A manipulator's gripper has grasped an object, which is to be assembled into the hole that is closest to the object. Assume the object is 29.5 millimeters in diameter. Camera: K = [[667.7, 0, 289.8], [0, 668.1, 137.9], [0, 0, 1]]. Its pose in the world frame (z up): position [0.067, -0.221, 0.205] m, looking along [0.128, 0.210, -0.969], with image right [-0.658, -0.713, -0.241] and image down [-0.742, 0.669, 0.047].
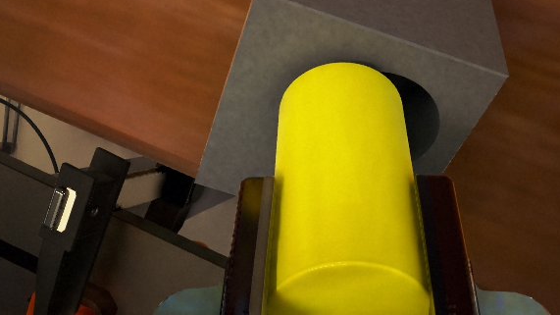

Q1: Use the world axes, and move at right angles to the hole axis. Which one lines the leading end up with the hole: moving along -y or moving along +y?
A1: -y
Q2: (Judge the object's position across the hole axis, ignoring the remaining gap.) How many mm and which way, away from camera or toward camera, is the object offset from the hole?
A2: 5.9 mm toward the camera.
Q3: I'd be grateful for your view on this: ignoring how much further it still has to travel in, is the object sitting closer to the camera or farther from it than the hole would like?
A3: closer
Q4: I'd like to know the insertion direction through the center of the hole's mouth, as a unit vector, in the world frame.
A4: [0.51, -0.35, -0.78]
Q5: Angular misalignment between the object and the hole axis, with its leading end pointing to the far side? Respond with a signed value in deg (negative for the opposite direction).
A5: 1
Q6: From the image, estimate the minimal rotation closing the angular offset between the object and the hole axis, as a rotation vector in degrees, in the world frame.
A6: [-3, 2, -3]
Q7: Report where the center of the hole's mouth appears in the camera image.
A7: [374, 124]
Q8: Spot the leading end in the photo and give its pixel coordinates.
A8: [340, 113]
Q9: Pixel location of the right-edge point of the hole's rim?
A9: [439, 127]
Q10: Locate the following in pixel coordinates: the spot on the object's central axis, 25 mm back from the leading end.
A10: [343, 185]
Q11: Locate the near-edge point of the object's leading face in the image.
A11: [341, 61]
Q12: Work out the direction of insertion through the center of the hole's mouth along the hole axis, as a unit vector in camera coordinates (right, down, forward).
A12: [0.11, -0.65, 0.75]
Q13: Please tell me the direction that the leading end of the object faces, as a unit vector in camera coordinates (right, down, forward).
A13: [0.03, -0.64, 0.77]
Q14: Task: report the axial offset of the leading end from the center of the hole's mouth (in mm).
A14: 3.6
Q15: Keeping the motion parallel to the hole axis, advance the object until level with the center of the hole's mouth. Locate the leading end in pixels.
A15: [341, 103]
